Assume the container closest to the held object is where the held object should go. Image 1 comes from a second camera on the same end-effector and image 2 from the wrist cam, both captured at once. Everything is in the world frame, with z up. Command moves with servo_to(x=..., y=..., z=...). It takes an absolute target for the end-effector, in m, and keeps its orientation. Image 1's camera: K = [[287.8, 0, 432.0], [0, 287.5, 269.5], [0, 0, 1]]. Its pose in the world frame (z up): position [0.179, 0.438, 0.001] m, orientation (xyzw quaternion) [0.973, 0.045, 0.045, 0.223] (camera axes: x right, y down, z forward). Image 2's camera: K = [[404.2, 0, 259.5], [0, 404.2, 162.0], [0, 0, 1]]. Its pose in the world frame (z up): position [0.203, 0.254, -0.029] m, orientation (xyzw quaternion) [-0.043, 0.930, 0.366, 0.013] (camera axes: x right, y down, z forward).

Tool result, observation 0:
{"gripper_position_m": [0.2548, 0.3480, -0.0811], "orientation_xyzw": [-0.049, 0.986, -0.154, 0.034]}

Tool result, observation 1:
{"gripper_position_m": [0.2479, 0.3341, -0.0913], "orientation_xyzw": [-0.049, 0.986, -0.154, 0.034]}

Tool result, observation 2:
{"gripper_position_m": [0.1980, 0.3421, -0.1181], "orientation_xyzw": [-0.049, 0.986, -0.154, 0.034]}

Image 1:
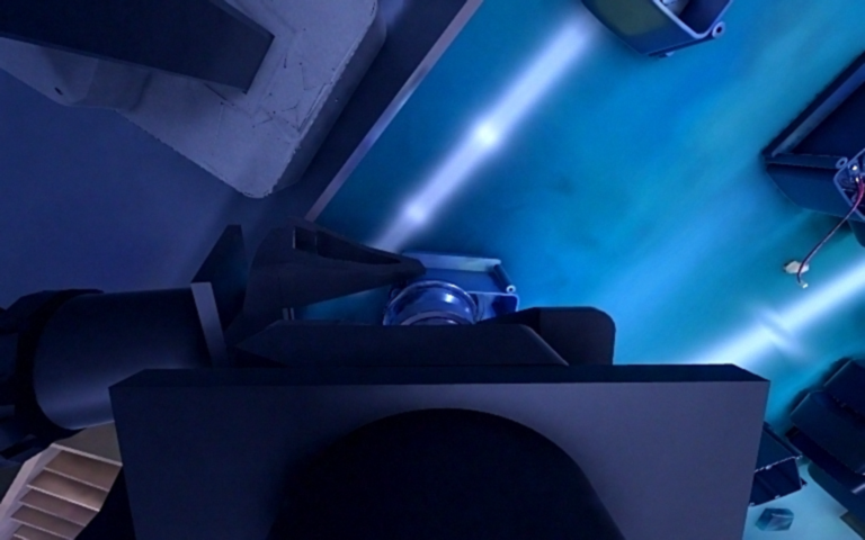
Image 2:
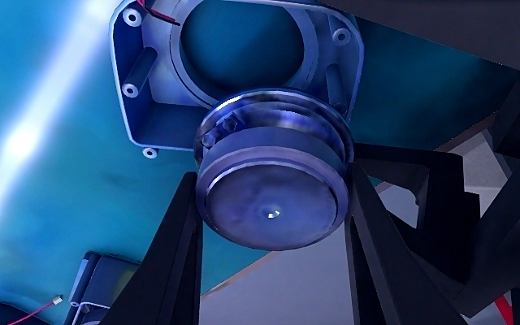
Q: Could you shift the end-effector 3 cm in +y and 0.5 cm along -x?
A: servo_to(x=0.1930, y=0.3721, z=-0.1181)

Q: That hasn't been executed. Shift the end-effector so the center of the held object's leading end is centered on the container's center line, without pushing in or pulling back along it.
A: servo_to(x=0.2126, y=0.3256, z=-0.1181)

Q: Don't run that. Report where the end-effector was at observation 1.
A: [0.2479, 0.3341, -0.0913]

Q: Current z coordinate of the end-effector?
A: -0.1181 m
